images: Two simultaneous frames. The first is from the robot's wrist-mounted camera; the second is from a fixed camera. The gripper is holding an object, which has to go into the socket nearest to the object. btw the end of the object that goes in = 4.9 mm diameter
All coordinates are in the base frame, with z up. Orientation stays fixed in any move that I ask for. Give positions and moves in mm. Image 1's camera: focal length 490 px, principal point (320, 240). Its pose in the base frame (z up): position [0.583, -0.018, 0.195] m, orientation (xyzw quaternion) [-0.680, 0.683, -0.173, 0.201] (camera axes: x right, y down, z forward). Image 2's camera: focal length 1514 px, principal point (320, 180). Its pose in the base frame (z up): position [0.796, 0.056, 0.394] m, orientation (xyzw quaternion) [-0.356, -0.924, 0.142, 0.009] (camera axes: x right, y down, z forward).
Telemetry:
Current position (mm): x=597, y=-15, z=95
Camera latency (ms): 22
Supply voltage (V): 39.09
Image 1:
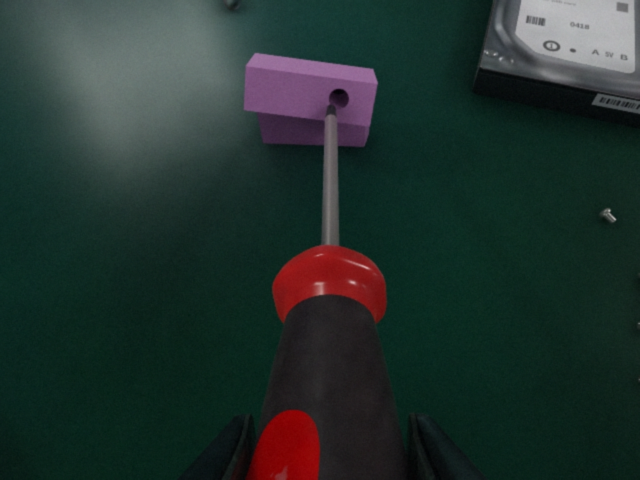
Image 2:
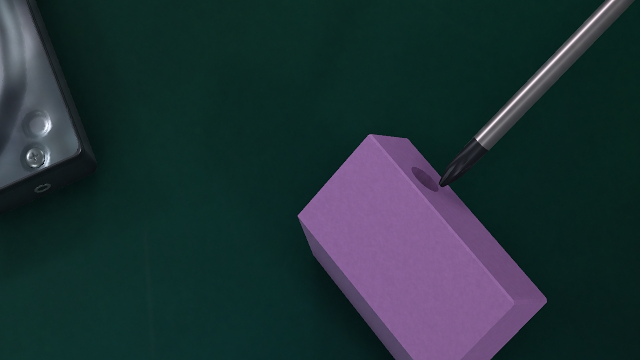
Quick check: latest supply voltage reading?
39.09 V

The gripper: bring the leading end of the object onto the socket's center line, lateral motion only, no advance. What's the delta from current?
x=1, y=-3, z=2
